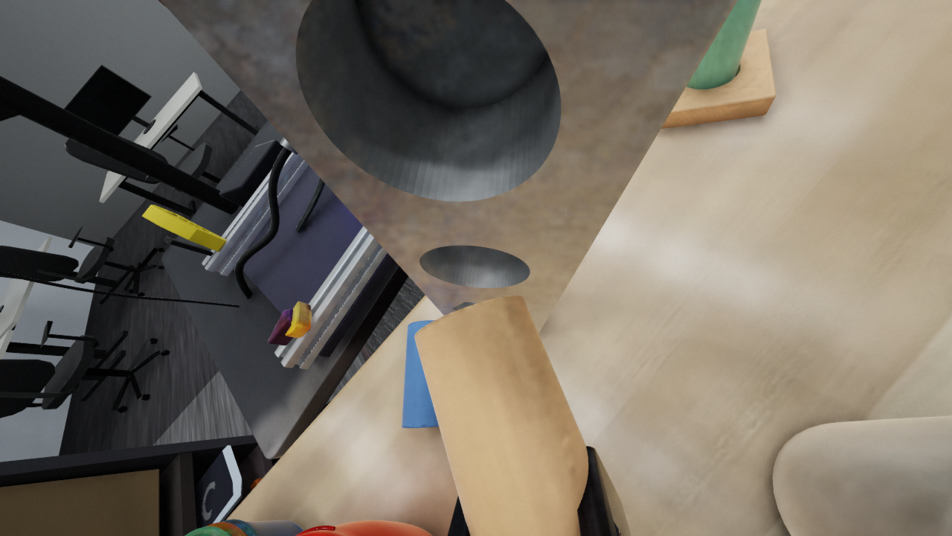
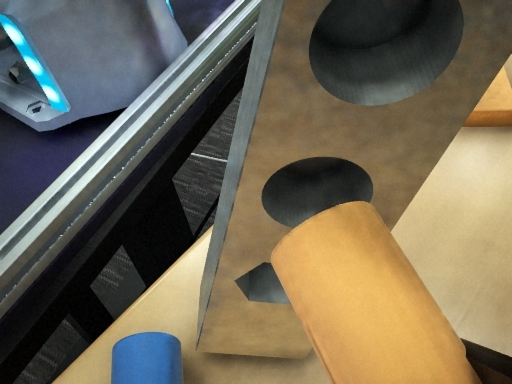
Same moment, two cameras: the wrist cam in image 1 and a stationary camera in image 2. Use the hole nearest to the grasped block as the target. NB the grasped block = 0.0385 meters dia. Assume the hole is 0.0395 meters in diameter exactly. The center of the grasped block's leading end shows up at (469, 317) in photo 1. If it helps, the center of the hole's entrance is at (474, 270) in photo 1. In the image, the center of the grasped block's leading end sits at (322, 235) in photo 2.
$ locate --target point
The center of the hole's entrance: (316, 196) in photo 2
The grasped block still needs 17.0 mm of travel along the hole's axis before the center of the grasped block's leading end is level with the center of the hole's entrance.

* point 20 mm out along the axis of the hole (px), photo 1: (468, 326)
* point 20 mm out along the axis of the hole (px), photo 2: (322, 243)
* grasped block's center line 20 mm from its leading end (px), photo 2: (352, 289)
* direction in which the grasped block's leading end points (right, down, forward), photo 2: [-0.41, -0.78, 0.47]
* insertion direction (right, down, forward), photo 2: [-0.01, -0.76, 0.65]
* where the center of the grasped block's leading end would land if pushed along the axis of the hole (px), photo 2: (317, 196)
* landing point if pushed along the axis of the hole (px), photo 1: (475, 270)

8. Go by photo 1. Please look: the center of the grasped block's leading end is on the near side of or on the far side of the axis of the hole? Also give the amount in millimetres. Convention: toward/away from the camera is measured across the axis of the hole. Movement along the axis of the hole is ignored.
0.2 mm to the near side

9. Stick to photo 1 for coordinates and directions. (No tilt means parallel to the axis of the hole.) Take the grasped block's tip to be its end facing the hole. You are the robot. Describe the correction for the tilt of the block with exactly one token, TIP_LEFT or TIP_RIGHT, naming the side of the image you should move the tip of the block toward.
TIP_RIGHT

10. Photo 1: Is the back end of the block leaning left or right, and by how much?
Right, 25.4°
